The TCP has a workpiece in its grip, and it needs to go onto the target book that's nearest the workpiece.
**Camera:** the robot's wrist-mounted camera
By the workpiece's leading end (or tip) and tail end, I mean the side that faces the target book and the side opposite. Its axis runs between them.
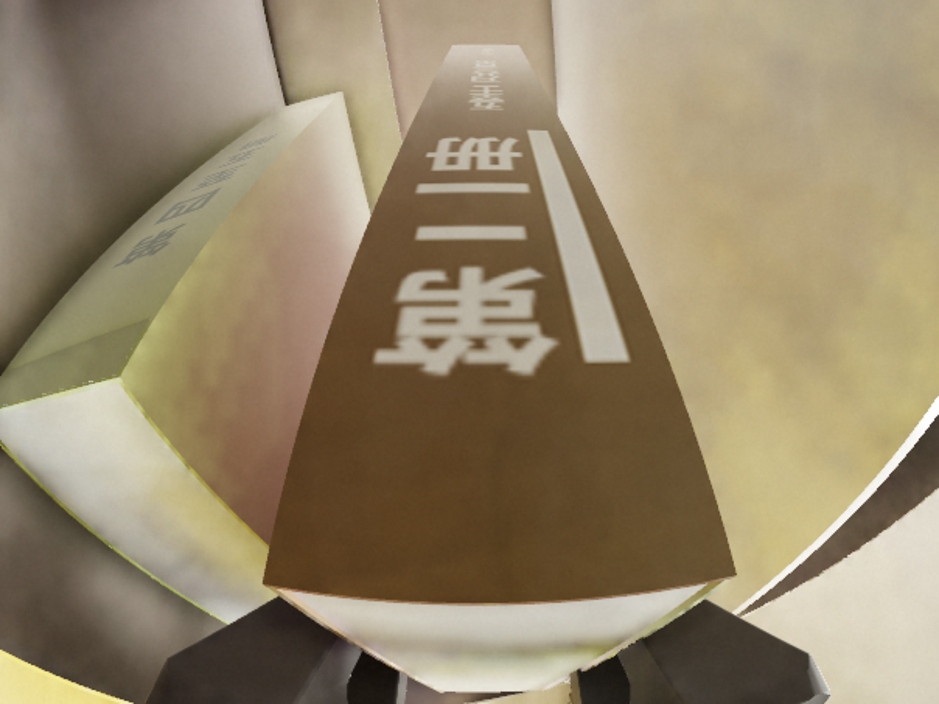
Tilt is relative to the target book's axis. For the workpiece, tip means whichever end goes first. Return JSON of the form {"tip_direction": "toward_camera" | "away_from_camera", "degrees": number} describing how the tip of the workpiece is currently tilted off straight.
{"tip_direction": "away_from_camera", "degrees": 5}

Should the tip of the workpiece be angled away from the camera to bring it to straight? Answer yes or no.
no

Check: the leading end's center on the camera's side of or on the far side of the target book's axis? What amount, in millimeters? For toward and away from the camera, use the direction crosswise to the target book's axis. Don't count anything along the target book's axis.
Unclear from this view: somewhere between 35.0 mm to the camera's side and 19.0 mm to the camera's side. I'd look again from closer, or from another side.

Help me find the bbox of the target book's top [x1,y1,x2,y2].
[119, 89, 428, 676]

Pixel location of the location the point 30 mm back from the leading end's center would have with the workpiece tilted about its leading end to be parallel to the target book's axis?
[510, 284]

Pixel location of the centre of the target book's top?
[356, 310]

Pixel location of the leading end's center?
[436, 298]

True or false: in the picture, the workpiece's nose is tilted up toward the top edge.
True

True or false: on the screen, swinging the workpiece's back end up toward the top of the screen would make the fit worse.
False

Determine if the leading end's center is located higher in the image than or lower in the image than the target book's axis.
lower

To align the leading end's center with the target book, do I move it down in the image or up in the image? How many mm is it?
up, 2.2 mm

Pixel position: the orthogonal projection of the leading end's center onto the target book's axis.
[436, 293]

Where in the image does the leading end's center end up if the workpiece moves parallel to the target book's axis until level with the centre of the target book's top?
[345, 318]

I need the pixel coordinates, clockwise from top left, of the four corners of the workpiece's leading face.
[450, 44], [457, 268], [441, 692], [245, 608]

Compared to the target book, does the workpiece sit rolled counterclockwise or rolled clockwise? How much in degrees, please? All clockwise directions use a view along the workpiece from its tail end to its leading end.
counterclockwise, 6°

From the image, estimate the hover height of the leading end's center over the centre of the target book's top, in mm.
36.8 mm

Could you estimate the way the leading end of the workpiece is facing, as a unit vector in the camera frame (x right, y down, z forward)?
[-1.00, 0.01, -0.03]

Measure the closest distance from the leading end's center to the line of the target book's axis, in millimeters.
25.6 mm
